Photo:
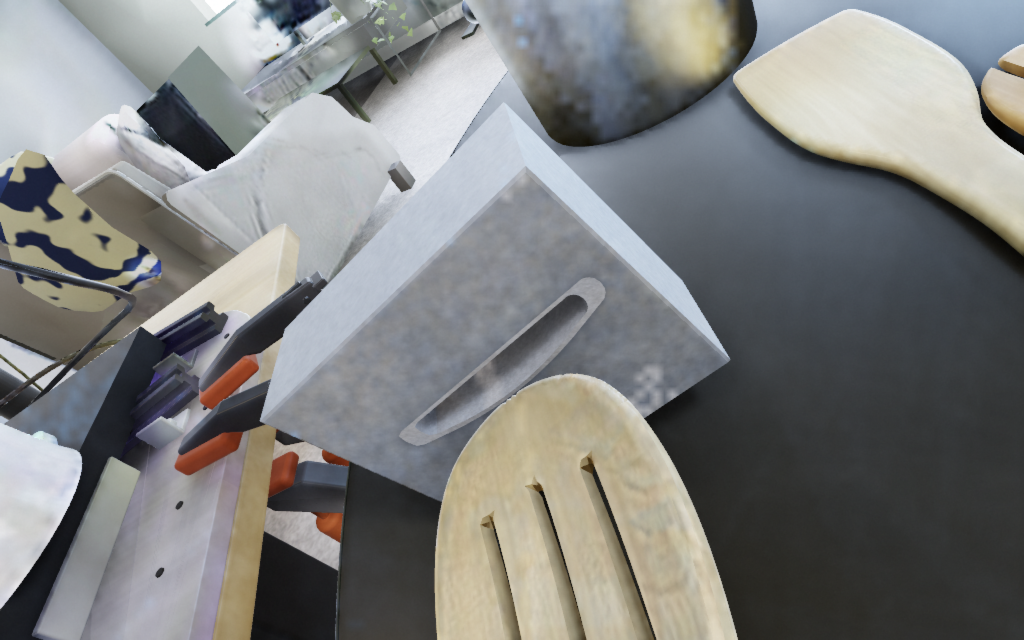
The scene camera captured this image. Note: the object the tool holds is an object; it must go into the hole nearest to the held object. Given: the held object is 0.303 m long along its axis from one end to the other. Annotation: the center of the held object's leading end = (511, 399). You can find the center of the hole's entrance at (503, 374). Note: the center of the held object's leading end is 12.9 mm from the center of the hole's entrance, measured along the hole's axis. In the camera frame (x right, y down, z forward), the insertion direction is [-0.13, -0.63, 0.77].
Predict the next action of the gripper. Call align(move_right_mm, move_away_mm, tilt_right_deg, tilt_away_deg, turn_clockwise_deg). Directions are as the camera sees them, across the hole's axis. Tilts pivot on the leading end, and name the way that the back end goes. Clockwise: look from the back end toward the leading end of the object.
align(-1.0, 4.5, -3, -3, 0)
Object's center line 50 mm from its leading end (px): (566, 623)
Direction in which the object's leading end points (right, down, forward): [-0.19, -0.66, 0.73]
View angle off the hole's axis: 45°
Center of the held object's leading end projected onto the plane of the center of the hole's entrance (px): (505, 361)
